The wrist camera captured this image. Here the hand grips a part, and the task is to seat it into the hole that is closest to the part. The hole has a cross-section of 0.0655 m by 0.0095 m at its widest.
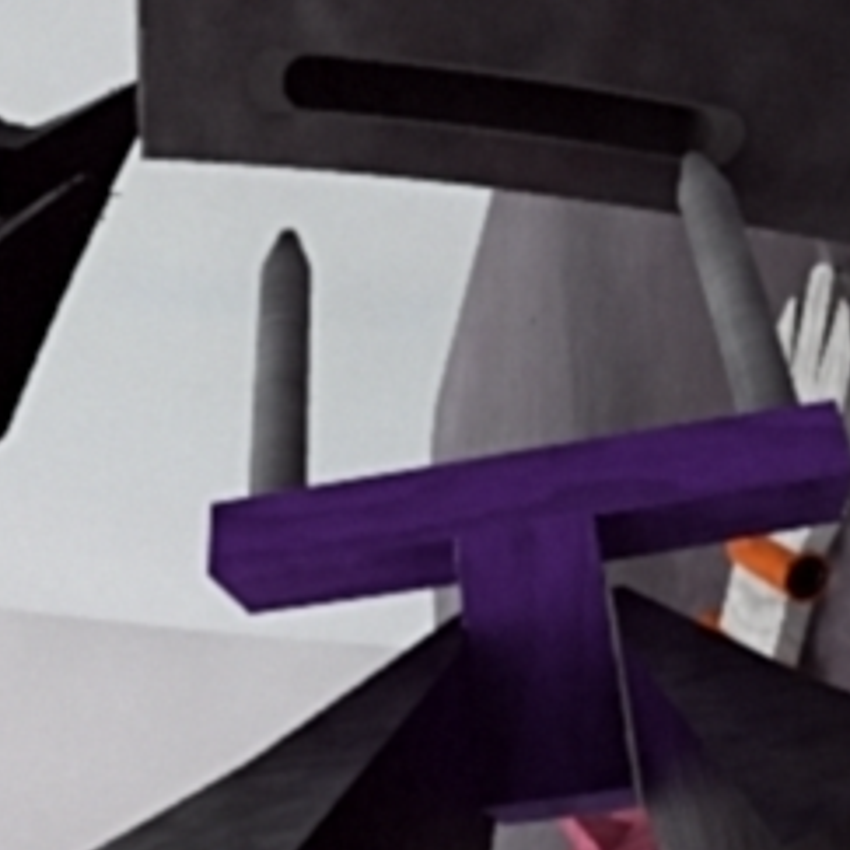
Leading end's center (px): [487, 192]
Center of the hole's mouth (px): [504, 103]
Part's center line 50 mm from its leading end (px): [528, 526]
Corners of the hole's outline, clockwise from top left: [284, 52], [720, 112], [702, 161], [280, 108]
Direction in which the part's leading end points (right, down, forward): [-0.10, -0.87, 0.48]
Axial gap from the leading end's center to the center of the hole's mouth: 19.2 mm
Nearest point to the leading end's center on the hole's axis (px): [512, 174]
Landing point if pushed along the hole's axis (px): [481, 120]
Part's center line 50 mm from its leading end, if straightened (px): [510, 486]
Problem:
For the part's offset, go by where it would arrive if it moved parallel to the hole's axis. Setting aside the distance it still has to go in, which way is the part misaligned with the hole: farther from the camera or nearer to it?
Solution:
Farther
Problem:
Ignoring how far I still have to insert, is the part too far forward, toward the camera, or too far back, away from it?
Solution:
It's too far back.
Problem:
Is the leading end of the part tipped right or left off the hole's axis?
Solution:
Left
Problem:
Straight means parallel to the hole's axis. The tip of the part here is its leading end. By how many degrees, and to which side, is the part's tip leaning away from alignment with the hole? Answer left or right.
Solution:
2 degrees, left
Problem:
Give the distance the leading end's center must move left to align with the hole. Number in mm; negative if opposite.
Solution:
-3.5
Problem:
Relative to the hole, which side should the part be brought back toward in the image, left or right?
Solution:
Right
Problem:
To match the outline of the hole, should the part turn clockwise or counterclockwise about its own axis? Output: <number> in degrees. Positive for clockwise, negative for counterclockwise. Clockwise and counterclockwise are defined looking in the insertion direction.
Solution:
21
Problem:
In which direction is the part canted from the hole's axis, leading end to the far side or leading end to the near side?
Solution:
Near side
